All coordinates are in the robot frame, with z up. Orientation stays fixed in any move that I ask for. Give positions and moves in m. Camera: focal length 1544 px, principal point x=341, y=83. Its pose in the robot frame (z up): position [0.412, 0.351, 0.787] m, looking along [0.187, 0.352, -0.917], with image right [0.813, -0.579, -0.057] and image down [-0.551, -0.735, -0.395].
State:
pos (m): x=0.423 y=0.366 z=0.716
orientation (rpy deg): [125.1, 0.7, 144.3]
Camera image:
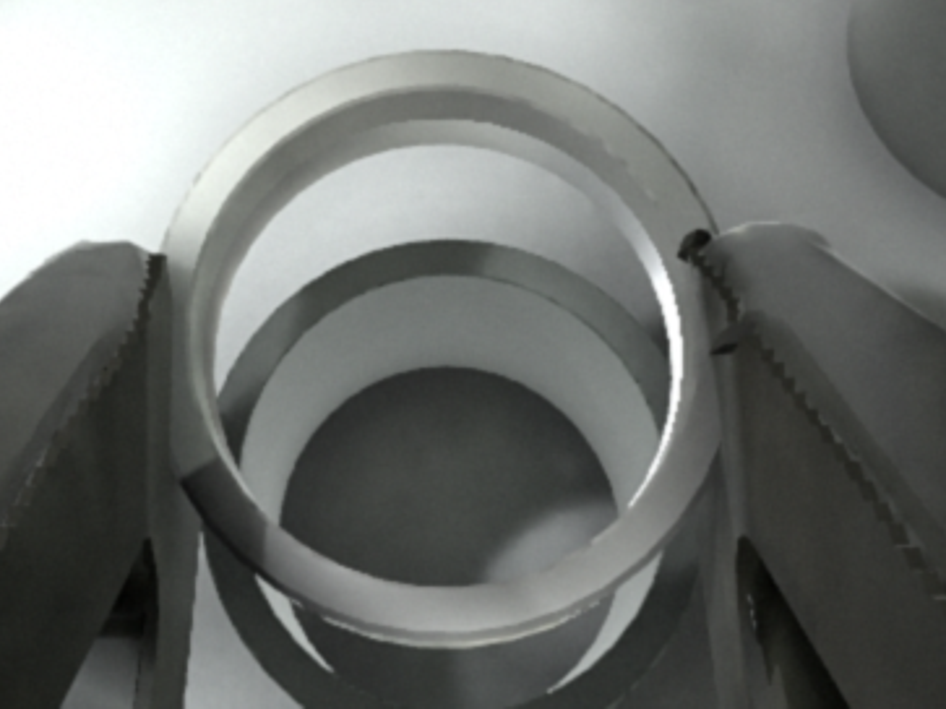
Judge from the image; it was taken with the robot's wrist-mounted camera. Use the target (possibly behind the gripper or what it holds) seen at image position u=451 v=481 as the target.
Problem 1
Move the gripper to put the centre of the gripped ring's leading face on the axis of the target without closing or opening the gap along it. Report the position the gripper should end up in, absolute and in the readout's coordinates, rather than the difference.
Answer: x=0.421 y=0.362 z=0.716

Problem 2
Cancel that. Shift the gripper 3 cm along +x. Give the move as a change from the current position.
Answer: x=0.030 y=0.000 z=0.000
